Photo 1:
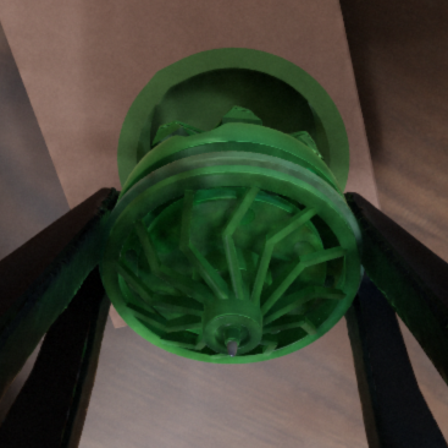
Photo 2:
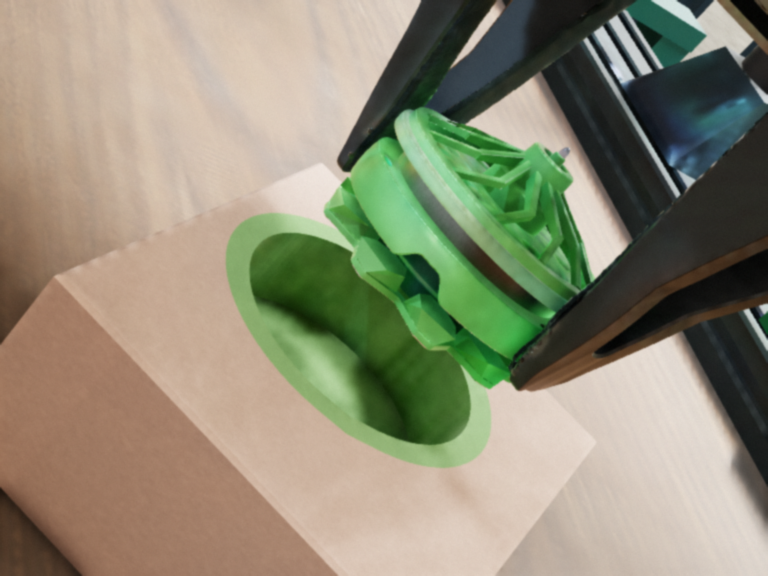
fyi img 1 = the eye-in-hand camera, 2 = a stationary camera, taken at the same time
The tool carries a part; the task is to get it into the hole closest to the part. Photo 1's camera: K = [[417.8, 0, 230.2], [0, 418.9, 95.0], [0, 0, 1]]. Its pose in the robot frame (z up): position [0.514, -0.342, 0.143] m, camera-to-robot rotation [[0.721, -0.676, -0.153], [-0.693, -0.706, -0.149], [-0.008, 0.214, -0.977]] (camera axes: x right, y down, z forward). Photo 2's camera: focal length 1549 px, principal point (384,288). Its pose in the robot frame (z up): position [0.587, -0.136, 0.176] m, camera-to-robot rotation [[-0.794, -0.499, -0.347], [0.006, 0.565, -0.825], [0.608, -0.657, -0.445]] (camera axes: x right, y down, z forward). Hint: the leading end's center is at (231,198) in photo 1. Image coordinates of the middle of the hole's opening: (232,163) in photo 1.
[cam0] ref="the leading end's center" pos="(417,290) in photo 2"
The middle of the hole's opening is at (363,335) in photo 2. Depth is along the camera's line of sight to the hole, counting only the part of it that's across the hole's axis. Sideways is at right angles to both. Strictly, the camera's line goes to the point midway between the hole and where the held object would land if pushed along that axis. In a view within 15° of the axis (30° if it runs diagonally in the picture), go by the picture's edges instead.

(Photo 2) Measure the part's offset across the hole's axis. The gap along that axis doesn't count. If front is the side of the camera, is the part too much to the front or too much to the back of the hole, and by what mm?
Too much to the back, 3.6 mm.
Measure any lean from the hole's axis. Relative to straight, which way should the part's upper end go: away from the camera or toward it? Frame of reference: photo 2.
Its upper end should go toward the camera.
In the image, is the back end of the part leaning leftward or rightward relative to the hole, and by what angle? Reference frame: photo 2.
Rightward, 3°
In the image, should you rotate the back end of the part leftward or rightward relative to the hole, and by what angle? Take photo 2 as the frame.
Leftward, 3°
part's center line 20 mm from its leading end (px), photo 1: (231,263)
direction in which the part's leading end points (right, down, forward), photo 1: [0.00, -0.41, 0.91]
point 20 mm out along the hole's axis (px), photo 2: (429,264)
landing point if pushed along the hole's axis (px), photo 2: (376,335)
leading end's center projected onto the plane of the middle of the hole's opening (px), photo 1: (231,177)
